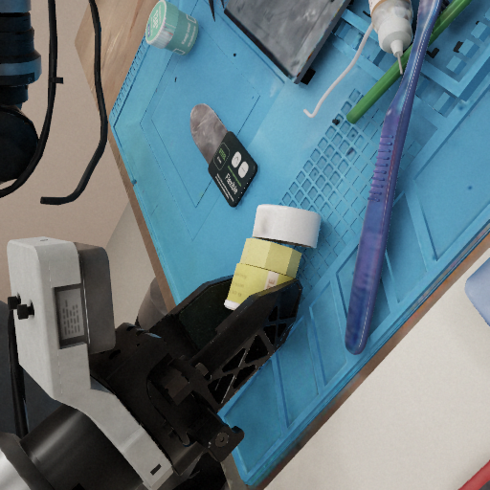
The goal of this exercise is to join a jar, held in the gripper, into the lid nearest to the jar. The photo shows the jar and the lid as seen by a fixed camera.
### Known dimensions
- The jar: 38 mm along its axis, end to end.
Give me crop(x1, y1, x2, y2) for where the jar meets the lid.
crop(190, 190, 340, 340)
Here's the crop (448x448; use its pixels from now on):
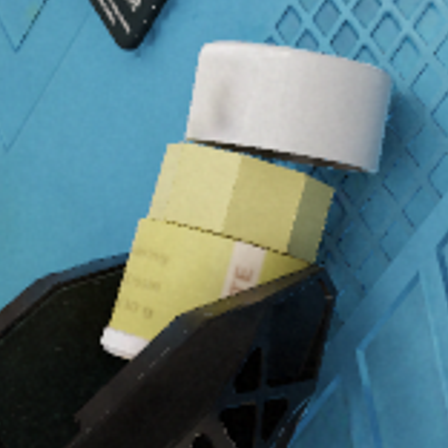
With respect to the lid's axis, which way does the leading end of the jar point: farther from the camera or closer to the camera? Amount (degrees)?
3.8° farther
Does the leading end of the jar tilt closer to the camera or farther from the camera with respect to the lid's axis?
farther
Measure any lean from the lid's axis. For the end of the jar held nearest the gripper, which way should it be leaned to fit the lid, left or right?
right
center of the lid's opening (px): (280, 155)
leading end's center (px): (250, 166)
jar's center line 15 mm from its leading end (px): (227, 247)
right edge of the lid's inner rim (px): (370, 171)
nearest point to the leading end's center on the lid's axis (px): (278, 171)
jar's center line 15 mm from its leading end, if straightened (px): (236, 249)
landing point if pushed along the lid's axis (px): (253, 151)
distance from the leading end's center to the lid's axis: 5.0 mm
